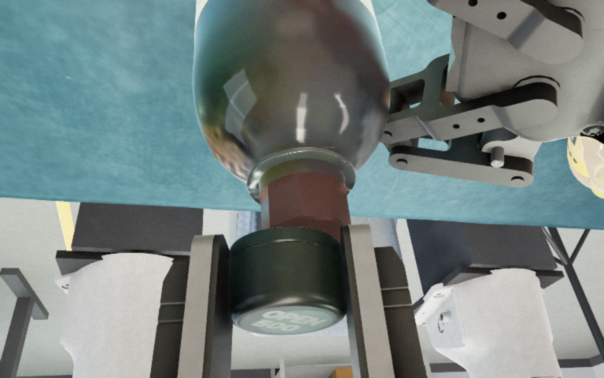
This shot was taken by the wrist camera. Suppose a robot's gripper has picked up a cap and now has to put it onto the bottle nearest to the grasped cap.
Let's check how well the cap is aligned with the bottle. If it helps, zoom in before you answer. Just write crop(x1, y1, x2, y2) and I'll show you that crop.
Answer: crop(160, 138, 400, 378)
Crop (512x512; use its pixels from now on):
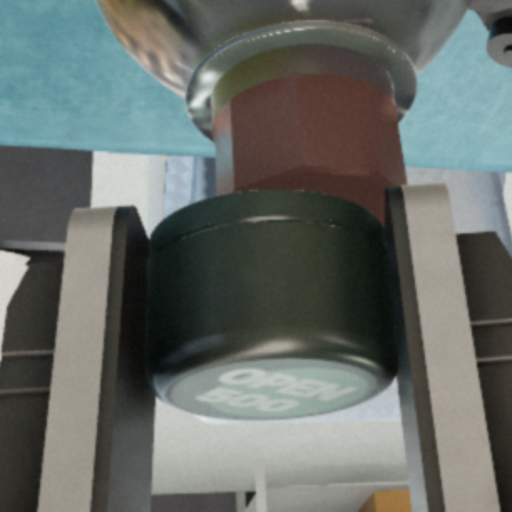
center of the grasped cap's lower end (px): (267,241)
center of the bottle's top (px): (313,214)
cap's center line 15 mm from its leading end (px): (271,358)
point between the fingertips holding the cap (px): (266,279)
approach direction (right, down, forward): [-0.08, -0.83, 0.55]
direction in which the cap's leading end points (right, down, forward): [-0.05, -0.85, 0.52]
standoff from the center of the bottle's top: 3.3 mm
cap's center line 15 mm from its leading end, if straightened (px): (274,356)

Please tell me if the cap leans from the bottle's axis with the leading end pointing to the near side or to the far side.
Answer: near side

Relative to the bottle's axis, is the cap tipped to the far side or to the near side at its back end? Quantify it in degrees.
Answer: far side, 2 degrees

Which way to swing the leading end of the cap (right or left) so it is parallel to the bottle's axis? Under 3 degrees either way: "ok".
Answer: ok

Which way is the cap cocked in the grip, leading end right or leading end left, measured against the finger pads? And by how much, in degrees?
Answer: 0 degrees
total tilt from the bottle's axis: 3 degrees
